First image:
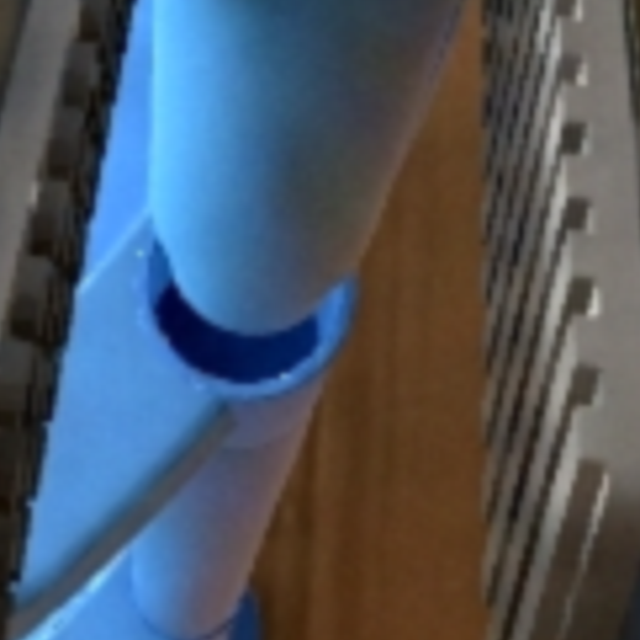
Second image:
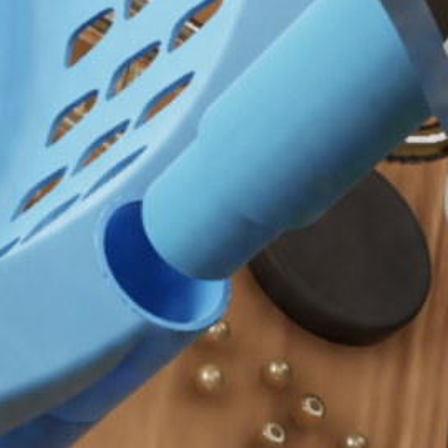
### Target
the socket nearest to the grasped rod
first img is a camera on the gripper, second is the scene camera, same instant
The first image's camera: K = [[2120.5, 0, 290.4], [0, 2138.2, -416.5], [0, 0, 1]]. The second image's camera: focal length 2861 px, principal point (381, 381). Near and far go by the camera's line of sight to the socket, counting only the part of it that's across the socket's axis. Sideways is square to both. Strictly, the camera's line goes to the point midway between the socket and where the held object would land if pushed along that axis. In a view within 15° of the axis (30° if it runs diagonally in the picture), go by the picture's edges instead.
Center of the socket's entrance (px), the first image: (245, 282)
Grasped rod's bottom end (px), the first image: (254, 246)
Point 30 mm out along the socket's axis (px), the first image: (261, 198)
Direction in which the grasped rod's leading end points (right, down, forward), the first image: [-0.06, 0.53, 0.85]
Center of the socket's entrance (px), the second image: (164, 261)
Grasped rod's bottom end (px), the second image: (192, 230)
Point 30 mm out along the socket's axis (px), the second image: (279, 153)
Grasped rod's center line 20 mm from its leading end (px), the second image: (269, 157)
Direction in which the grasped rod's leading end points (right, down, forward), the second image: [-0.57, 0.46, 0.68]
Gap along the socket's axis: 6.3 mm
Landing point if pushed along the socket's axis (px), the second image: (168, 252)
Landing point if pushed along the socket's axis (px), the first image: (251, 263)
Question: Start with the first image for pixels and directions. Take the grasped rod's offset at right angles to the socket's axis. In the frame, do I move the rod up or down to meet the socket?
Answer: down
